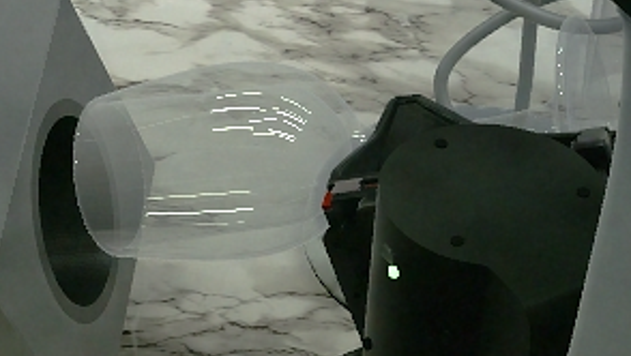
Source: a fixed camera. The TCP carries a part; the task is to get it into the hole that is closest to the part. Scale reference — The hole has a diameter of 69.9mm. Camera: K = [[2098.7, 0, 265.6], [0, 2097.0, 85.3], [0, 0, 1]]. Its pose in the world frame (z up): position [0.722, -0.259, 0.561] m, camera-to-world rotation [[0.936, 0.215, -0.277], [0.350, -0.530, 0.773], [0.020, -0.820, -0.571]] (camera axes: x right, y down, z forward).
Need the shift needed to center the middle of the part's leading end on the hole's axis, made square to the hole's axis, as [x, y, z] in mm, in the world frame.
[3.6, -7.1, -8.1]
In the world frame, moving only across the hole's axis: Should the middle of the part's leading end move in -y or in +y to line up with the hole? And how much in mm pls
7.1 mm -y
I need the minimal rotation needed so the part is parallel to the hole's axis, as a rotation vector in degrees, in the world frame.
[-2, 3, 3]
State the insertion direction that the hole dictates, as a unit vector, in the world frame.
[-0.95, -0.16, -0.28]
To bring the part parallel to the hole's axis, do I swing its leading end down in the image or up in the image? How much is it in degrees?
0.8° up
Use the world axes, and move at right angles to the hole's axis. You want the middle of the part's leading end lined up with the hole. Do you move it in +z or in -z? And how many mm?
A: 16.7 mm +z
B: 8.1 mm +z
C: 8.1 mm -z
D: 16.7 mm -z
C
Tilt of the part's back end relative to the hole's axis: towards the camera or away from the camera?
Towards
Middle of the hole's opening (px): (77, 210)
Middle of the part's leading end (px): (110, 176)
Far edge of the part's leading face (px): (144, 173)
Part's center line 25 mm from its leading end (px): (172, 168)
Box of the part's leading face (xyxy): [72, 96, 145, 256]
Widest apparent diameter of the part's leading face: 161 px
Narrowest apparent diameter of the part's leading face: 71 px
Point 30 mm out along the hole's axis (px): (154, 203)
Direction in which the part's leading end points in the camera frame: [-0.92, 0.13, 0.37]
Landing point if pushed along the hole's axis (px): (76, 179)
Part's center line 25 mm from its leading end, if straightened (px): (174, 169)
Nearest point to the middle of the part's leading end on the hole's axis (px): (111, 207)
